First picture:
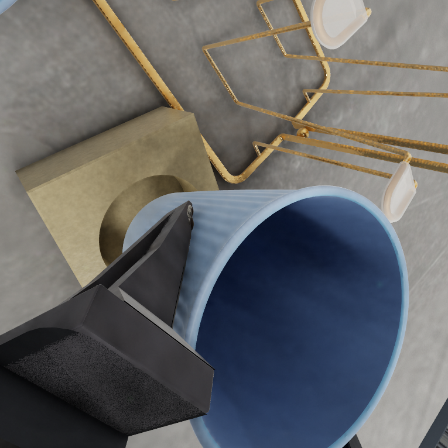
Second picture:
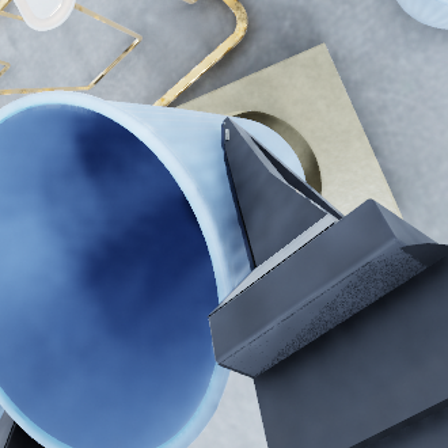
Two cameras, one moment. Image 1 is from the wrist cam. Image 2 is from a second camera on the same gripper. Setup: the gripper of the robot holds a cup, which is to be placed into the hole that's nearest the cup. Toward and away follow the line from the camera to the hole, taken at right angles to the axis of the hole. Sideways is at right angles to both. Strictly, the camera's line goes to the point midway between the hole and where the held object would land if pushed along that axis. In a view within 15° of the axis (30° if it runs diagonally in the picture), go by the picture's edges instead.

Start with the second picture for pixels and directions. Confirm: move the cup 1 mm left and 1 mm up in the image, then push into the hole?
No. That move goes the wrong way. Swing the cup's tail end 9° right and 4° up in the image, pivoting on its leading end. Move the cup 1 mm left and 1 mm down in the image. Then push it straight in.
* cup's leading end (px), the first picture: (176, 246)
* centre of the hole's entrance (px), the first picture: (157, 230)
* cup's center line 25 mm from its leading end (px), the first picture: (196, 258)
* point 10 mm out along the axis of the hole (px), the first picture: (165, 236)
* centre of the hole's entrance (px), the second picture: (247, 181)
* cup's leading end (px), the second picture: (239, 185)
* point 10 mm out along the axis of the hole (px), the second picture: (242, 184)
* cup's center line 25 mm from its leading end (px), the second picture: (213, 199)
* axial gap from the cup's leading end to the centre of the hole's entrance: 21 mm
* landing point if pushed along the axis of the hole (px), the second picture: (249, 179)
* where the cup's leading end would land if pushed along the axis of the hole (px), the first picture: (159, 231)
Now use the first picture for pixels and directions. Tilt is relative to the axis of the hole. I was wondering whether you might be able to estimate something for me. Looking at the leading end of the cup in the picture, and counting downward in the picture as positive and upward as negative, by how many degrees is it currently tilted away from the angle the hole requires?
+4°
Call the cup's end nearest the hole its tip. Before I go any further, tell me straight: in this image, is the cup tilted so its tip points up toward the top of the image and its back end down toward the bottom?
No
